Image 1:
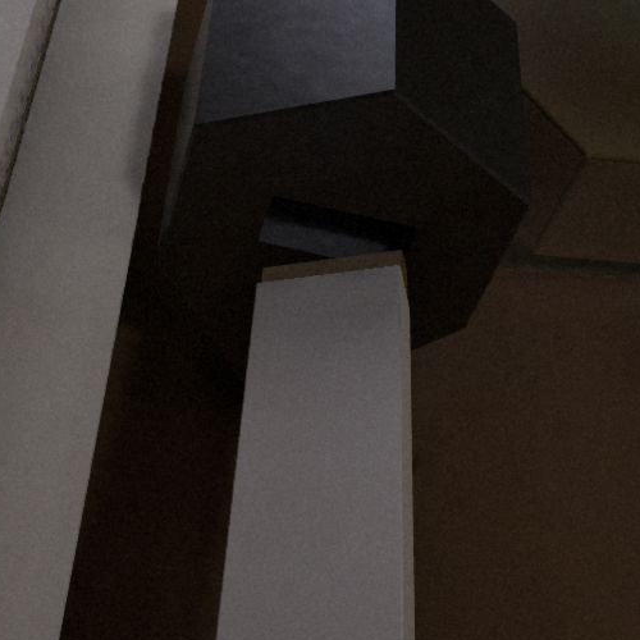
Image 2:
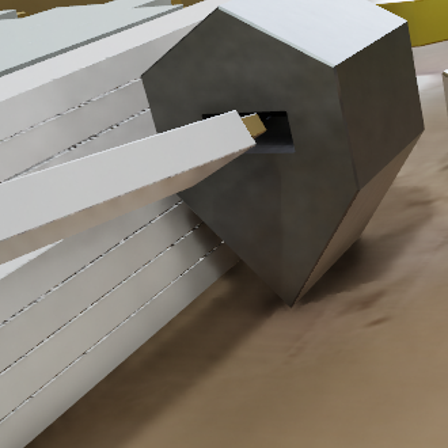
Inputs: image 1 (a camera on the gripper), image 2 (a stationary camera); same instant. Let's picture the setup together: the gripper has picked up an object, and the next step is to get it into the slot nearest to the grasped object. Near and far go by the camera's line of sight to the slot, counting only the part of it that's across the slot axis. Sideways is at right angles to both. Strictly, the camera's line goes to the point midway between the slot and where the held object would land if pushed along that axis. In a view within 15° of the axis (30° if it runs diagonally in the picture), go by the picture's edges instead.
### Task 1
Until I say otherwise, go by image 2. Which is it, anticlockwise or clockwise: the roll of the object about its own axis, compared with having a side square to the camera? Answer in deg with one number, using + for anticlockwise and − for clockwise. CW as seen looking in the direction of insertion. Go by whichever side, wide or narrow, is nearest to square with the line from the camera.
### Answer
+11
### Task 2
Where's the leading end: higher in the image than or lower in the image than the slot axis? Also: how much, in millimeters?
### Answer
0 mm
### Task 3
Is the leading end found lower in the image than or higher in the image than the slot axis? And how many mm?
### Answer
0 mm
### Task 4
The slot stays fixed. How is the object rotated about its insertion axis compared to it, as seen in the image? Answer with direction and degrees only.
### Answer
counterclockwise 27 degrees
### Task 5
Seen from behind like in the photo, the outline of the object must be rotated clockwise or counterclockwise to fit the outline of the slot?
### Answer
clockwise
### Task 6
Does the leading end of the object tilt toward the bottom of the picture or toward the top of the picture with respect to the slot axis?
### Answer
down
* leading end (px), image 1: (334, 269)
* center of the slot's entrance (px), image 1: (337, 234)
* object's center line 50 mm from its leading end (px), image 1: (322, 507)
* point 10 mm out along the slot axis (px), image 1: (334, 279)
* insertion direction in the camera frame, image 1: [0.08, -0.69, 0.72]
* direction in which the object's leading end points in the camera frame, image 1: [0.09, -0.58, 0.81]
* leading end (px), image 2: (229, 143)
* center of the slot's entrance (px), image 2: (248, 133)
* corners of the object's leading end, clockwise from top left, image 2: (193, 155), (256, 112), (267, 130), (204, 172)
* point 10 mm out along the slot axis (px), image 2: (226, 146)
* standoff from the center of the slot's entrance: 8 mm
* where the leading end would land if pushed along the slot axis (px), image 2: (247, 132)
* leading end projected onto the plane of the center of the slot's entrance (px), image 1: (336, 233)
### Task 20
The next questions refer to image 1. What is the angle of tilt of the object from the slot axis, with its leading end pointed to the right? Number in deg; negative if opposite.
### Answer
0
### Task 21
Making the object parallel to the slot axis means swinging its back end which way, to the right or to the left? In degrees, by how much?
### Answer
0°
